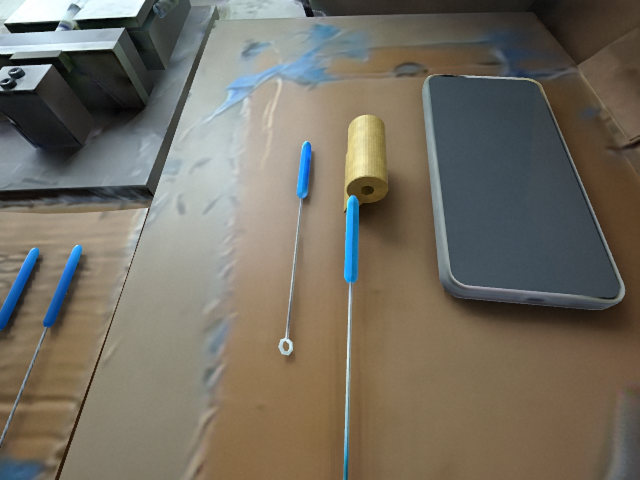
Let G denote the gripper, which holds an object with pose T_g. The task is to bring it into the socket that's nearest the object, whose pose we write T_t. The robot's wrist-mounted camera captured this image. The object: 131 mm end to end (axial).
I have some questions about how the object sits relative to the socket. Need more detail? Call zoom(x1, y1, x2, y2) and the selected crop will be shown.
zoom(300, 180, 400, 280)
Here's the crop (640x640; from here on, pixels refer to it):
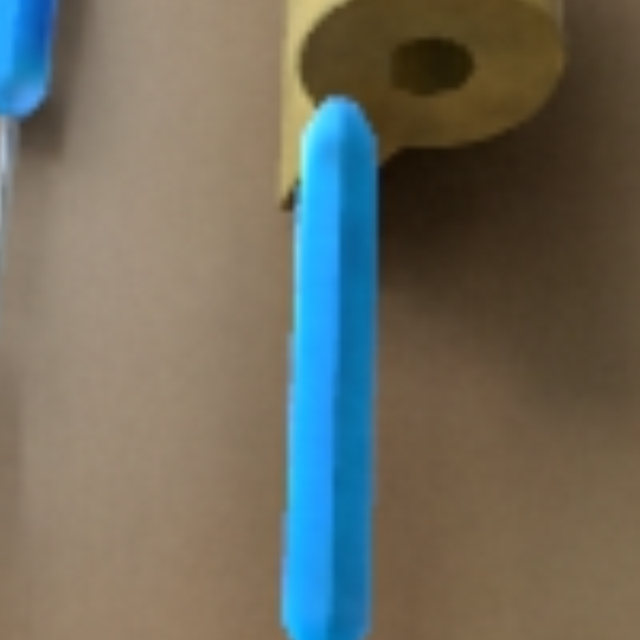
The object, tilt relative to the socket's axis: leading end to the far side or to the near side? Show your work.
Leading end at [340, 108]
30 mm back along its center line: [330, 454]
If it were straight, that would be at [333, 443]
The difference has a component of 11.6 px to the far side
At about 7.01 px/mm, that's 11.6 / 7.01 = 1.7 mm
Its tail end leans asin(1.7 / 30) = 3° that way, so its leading end points to the near side
=> Near side
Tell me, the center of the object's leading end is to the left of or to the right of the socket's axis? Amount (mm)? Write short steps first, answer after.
Leading end at [340, 108], socket at [429, 67]
Gap along the axis ≈ 4.4 mm
Pushed straight in, it lands at [340, 64]
Its miss has a component of 88.3 px left
Scale that way ≈ 12.81 px/mm
Offset = 88.3 / 12.81 = 6.9 mm
=> 6.9 mm left
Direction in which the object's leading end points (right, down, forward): [0.07, -0.88, 0.47]
